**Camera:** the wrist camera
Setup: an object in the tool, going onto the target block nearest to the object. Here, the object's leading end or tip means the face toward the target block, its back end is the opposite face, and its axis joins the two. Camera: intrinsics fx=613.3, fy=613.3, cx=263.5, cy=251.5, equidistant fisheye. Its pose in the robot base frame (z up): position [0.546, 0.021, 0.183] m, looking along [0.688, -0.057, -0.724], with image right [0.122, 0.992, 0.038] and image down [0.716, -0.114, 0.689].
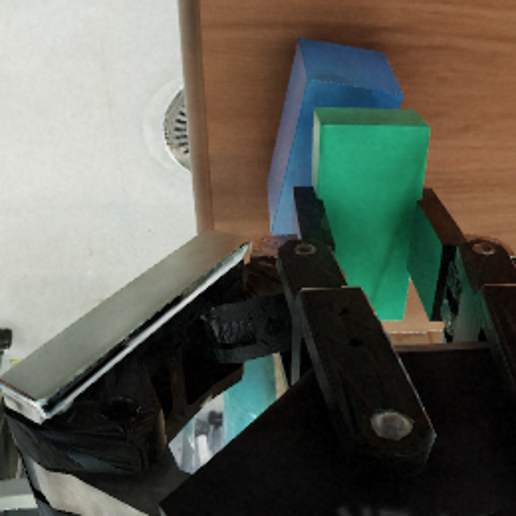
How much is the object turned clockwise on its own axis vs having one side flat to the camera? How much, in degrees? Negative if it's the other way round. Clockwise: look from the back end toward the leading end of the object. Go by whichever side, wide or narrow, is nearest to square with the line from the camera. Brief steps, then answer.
Across its leading end, its midline runs from (309, 207) to (405, 207)
Square to the camera, that would run from (312, 223) to (403, 191)
So it's rolled about 22° clockwise
=> 22

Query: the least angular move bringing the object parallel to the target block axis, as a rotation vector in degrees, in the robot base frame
[1, 13, 0]

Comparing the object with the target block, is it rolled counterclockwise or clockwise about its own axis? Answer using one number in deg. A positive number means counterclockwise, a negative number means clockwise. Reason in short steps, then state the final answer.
Across its leading end, its midline runs from (309, 207) to (405, 207)
Matched to the target block, that would run from (310, 200) to (403, 214)
So it's rolled about 9° counterclockwise
=> 9

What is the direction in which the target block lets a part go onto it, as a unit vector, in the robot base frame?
[0.00, 0.00, -1.00]

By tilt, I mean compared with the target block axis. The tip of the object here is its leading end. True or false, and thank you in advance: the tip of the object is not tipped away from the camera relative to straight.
False

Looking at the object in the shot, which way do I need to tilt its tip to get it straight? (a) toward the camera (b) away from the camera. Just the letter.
a

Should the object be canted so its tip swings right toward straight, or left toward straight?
Right

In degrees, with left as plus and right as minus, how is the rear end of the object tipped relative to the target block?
-3°

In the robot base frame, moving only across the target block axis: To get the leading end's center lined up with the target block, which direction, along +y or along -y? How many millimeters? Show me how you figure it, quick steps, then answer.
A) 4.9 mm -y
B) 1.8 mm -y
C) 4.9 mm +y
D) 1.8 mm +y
Move right ≈ -4.8 mm, along [-0.14, 0.99, 0.00]
Move to the far side ≈ -1.1 mm, along [0.99, 0.14, 0.00]
y: -4.8 × 0.99 + -1.1 × 0.14 = -4.9 mm
=> A
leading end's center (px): (357, 207)
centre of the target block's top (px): (332, 169)
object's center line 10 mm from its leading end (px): (363, 223)
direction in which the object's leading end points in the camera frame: [-0.03, -0.51, 0.86]
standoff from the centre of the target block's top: 18.9 mm
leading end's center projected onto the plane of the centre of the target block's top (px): (348, 169)
